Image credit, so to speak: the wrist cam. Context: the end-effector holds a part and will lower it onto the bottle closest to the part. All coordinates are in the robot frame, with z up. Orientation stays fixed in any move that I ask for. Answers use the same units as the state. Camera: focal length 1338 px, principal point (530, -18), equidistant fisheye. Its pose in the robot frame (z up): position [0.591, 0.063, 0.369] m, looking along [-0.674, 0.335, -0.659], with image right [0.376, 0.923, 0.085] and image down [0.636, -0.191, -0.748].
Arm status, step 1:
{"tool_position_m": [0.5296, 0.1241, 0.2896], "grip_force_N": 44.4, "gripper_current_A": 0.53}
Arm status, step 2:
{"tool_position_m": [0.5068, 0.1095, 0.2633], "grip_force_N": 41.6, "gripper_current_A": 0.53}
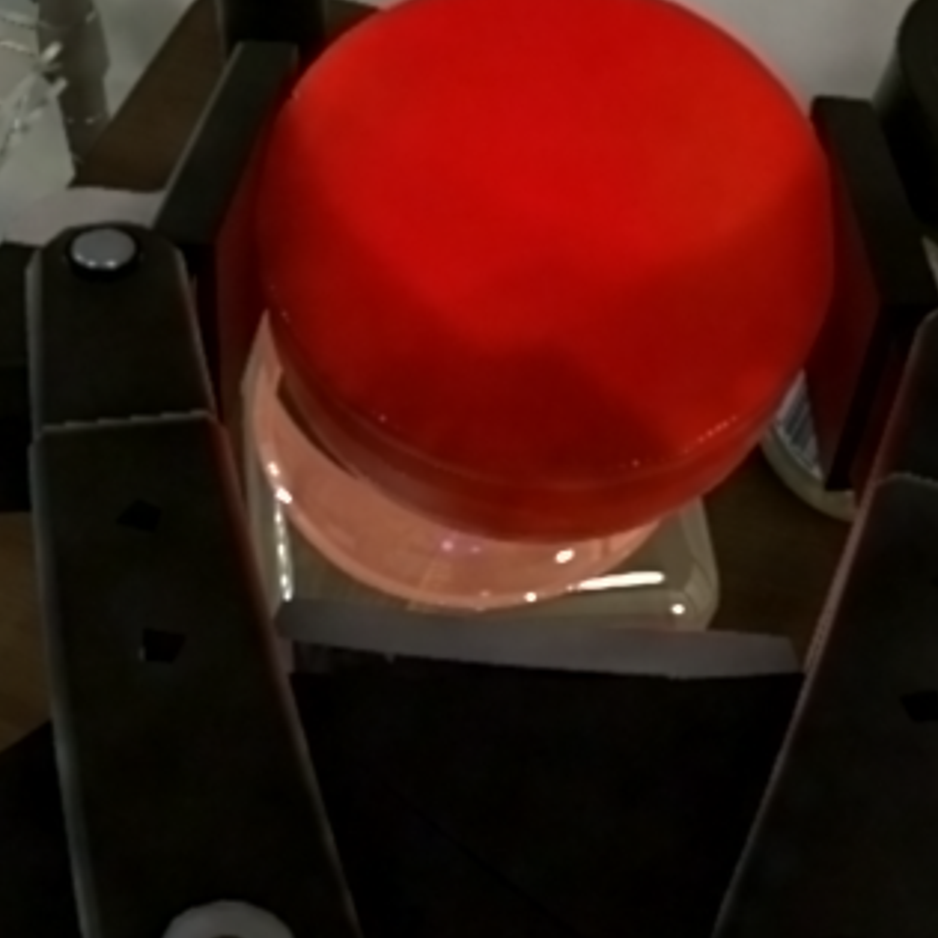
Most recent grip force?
41.6 N
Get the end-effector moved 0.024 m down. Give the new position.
[0.5068, 0.1095, 0.2393]
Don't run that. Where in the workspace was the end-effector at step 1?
[0.5296, 0.1241, 0.2896]
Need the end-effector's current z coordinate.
0.2633
